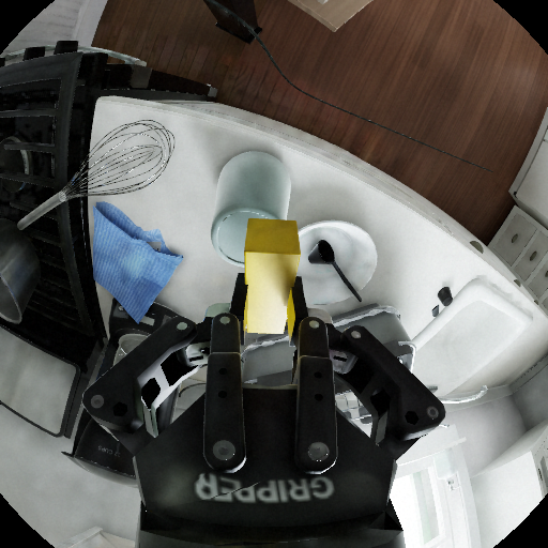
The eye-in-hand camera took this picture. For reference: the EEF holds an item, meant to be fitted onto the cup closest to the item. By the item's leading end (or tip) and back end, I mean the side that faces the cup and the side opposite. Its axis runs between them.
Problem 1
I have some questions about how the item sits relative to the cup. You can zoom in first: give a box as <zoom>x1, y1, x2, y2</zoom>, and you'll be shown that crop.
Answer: <zoom>150, 140, 370, 360</zoom>
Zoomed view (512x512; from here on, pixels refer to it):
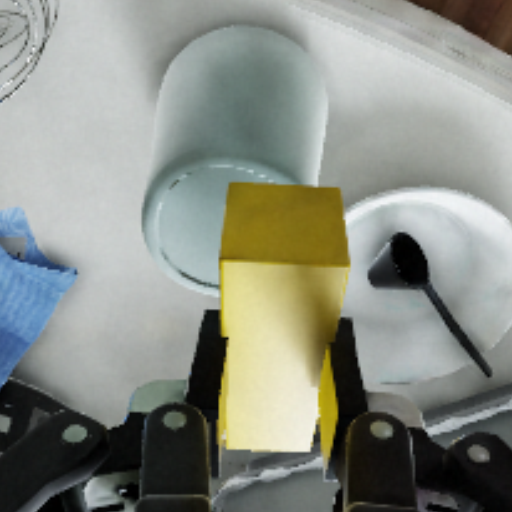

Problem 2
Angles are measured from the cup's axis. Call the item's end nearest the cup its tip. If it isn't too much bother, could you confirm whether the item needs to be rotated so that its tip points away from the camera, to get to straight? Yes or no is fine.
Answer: Yes

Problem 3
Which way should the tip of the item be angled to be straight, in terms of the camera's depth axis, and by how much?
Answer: Away from the camera, 10°

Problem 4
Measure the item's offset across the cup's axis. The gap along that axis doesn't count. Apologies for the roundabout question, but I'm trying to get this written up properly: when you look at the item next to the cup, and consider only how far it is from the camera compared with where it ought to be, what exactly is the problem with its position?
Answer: It's too far from the camera

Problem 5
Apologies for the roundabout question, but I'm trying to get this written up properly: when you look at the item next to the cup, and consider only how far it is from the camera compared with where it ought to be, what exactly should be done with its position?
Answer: Move it closer to the camera

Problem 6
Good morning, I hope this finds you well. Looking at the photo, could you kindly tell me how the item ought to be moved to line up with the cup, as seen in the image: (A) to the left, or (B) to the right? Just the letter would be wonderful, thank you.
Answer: A

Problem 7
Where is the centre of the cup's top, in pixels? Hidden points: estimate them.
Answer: (226, 229)

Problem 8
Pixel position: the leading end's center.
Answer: (275, 300)

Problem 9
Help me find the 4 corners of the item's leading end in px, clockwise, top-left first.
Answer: (227, 179), (341, 185), (307, 382), (229, 379)

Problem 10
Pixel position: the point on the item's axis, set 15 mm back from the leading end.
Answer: (274, 341)

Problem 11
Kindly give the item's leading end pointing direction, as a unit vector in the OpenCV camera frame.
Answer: [-0.01, -0.75, 0.66]

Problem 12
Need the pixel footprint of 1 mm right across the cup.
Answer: 3.0

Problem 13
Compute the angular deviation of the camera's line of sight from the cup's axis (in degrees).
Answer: 31°

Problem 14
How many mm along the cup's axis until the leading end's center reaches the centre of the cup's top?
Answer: 32.3 mm

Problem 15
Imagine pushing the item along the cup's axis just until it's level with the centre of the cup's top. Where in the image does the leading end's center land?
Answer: (275, 240)
